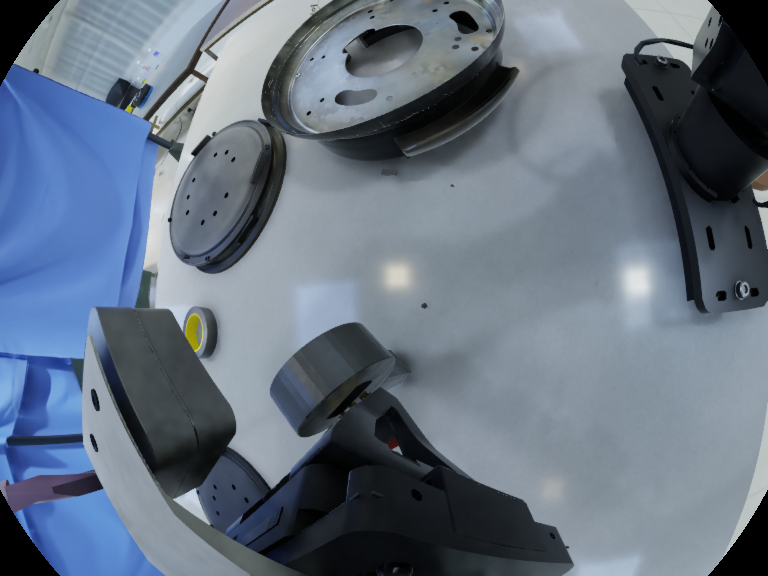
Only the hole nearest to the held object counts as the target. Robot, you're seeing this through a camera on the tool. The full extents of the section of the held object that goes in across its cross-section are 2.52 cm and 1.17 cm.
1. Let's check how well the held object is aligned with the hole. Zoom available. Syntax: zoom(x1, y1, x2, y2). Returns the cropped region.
zoom(310, 350, 440, 480)
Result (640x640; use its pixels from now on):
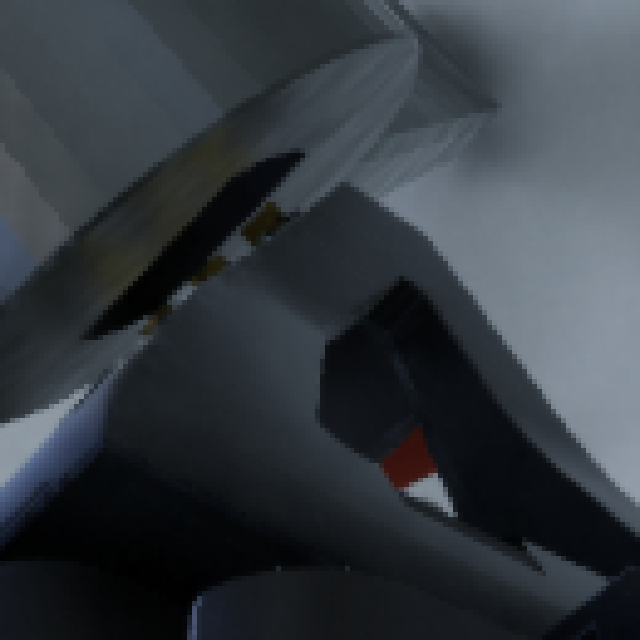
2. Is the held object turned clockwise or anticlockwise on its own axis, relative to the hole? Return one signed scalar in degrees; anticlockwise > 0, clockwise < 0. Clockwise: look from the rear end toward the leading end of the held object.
-9
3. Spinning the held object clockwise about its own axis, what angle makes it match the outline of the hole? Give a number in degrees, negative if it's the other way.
-9
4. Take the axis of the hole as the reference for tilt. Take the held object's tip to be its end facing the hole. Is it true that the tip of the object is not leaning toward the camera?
No
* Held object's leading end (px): (203, 267)
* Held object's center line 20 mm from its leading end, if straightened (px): (330, 411)
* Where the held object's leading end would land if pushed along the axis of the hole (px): (195, 258)
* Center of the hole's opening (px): (193, 248)
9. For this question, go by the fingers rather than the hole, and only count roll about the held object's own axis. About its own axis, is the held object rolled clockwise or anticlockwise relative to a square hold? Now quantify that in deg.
Clockwise, 10°
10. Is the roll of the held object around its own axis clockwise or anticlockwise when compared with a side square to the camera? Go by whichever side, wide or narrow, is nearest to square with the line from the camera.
Anticlockwise
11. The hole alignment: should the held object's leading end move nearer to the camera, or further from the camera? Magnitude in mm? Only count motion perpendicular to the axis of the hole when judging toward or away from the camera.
Unclear from this view: somewhere between 13 mm nearer and 2 mm nearer. I'd look again from closer, or from another side.
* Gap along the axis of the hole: 1 mm
